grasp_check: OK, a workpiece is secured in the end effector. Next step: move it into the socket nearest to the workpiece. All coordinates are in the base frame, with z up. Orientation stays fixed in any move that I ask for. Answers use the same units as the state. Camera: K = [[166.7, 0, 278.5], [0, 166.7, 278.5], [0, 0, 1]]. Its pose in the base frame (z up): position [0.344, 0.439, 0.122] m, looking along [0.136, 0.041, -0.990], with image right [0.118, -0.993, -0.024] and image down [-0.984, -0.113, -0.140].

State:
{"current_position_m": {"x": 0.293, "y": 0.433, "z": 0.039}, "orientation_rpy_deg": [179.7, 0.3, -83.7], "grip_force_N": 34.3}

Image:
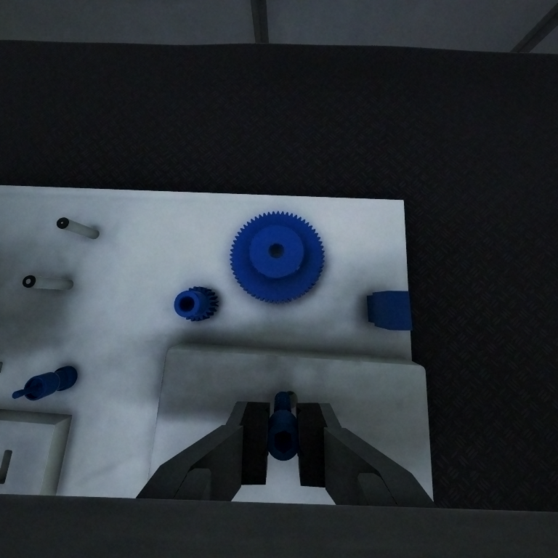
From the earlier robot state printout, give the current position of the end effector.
{"x": 0.293, "y": 0.433, "z": 0.039}
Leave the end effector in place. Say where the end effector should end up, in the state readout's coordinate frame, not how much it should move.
{"x": 0.293, "y": 0.433, "z": 0.039}
